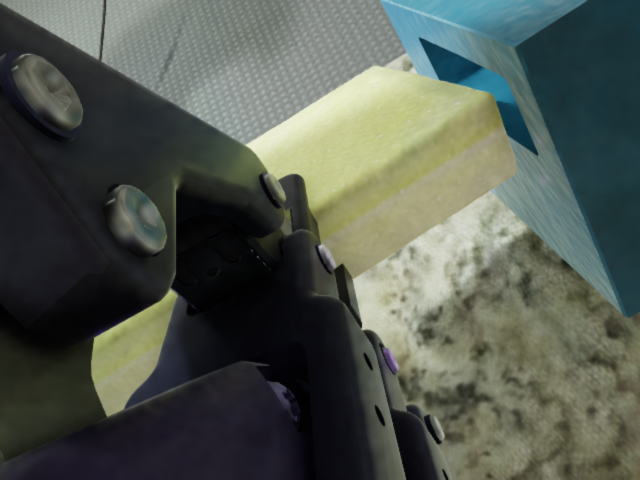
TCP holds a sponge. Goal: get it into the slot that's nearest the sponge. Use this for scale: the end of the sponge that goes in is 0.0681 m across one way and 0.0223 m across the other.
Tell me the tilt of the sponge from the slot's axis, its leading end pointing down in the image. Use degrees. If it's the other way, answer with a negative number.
0
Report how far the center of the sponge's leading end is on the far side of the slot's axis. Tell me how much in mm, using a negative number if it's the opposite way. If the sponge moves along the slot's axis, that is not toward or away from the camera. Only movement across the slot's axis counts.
-10.3
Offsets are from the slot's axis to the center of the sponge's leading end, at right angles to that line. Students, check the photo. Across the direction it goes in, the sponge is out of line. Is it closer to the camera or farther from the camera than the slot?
Closer
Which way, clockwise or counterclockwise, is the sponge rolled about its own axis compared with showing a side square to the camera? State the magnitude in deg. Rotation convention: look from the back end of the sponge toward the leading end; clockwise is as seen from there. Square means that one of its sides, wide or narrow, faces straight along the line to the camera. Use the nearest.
clockwise, 23°
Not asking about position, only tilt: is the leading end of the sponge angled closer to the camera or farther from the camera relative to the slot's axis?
farther
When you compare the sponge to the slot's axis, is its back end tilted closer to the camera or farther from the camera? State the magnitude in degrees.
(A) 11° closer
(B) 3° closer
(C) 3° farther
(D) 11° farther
A
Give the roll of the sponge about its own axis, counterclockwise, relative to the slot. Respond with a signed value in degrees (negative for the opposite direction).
-1
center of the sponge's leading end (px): (439, 107)
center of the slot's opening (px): (469, 87)
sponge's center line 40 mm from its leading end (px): (319, 182)
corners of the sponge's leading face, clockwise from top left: (377, 61), (497, 89), (523, 169), (402, 119)
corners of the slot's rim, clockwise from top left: (417, 35), (505, 77), (539, 157), (445, 93)
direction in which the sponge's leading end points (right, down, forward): [0.84, -0.53, 0.07]
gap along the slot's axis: 12.0 mm
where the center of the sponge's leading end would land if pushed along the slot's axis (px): (477, 83)
